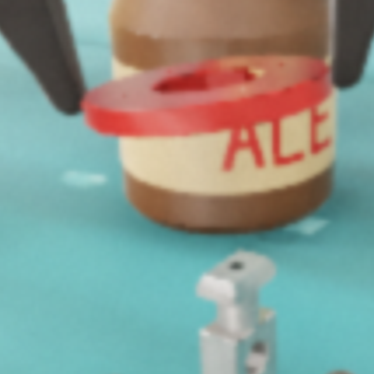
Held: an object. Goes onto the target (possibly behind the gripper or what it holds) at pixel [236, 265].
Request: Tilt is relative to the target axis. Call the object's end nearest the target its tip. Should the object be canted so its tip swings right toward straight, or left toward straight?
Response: Left

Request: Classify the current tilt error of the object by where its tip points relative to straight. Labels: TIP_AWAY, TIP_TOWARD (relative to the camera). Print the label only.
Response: TIP_TOWARD

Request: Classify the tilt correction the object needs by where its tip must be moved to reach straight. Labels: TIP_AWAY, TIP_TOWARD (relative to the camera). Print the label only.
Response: TIP_AWAY

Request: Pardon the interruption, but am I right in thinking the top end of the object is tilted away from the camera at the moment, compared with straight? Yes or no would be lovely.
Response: Yes

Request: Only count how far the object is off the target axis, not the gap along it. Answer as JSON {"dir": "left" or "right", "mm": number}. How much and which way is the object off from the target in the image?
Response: {"dir": "left", "mm": 3.8}

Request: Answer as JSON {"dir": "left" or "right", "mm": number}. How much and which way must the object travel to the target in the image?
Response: {"dir": "right", "mm": 3.8}
